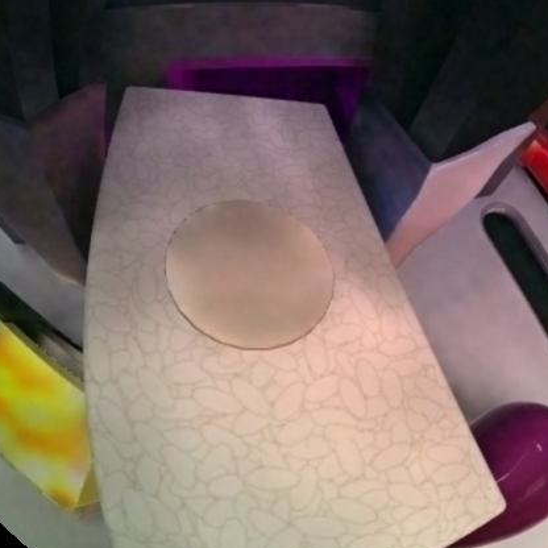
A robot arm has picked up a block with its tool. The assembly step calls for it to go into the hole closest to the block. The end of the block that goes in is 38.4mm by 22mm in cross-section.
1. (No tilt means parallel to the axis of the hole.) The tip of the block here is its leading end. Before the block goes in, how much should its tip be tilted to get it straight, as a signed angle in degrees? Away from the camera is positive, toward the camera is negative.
-6°

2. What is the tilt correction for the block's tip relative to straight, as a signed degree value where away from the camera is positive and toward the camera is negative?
-6°

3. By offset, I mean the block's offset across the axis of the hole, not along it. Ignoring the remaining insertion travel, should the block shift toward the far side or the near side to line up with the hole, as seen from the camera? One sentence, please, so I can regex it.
It should shift toward the far side.

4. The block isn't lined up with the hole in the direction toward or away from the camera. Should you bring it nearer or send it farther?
Farther

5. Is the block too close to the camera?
Yes.

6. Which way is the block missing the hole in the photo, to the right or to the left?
It's missing it to the left.

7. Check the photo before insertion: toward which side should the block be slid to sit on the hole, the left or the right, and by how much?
The right, 12.8 mm

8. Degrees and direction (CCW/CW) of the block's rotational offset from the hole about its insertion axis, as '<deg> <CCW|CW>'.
10 CW

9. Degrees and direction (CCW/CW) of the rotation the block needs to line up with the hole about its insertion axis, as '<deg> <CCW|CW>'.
10 CCW
